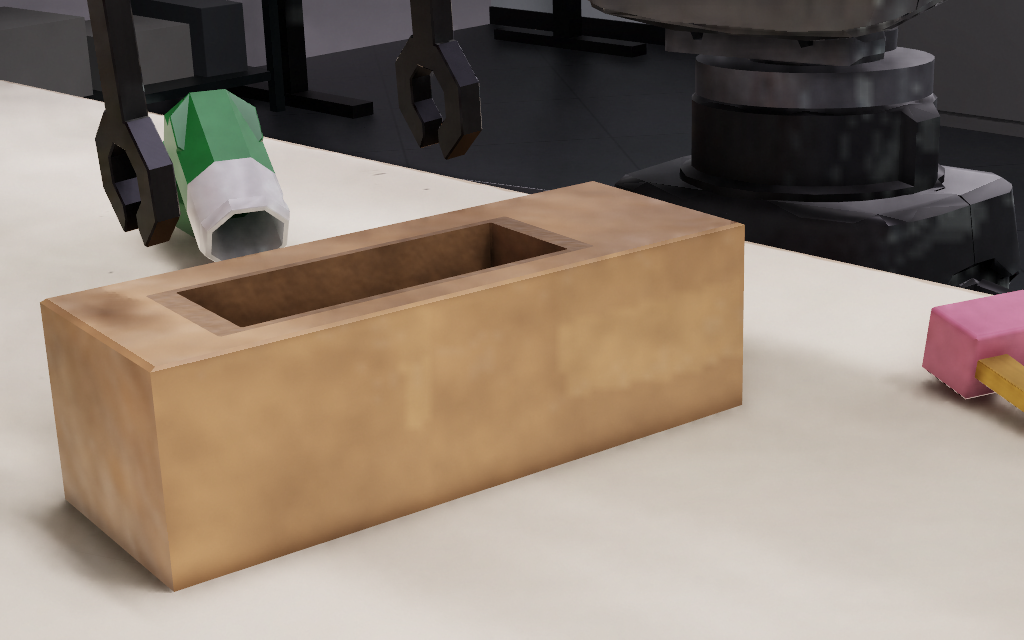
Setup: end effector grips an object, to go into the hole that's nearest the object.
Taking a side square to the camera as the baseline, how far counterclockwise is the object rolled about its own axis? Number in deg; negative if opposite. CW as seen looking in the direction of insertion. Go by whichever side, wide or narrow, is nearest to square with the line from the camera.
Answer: 26.6
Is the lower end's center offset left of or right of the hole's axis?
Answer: Left
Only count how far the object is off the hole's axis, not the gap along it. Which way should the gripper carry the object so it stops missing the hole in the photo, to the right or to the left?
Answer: It should carry it to the right.
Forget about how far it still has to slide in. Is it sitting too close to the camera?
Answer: No
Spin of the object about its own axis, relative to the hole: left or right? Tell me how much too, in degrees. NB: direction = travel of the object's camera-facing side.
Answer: Left, 0.8 degrees
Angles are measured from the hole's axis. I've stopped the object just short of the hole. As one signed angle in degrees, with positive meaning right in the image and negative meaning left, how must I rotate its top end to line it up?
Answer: 2.2°
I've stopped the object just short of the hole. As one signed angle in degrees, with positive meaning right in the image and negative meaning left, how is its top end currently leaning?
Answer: -2.2°
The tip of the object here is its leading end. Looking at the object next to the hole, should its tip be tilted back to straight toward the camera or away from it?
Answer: Its tip should be tilted back toward the camera.
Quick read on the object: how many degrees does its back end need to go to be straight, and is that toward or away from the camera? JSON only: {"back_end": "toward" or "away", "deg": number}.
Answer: {"back_end": "away", "deg": 6.6}
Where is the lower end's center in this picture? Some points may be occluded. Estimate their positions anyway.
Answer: (302, 191)
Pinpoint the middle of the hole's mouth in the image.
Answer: (377, 270)
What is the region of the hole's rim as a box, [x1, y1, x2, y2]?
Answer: [175, 222, 568, 327]
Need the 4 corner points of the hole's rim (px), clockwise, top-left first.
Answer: (175, 292), (490, 222), (568, 249), (241, 327)
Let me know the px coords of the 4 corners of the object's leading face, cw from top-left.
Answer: (119, 229), (434, 140), (470, 156), (149, 250)
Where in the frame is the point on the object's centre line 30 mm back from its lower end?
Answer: (281, 20)
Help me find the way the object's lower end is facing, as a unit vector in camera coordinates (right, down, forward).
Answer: [0.06, 0.90, 0.43]
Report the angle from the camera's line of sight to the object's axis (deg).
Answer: 69.4 degrees
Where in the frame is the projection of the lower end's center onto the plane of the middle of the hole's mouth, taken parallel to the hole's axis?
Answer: (307, 270)
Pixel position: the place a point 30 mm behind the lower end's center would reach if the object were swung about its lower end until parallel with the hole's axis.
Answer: (289, 15)
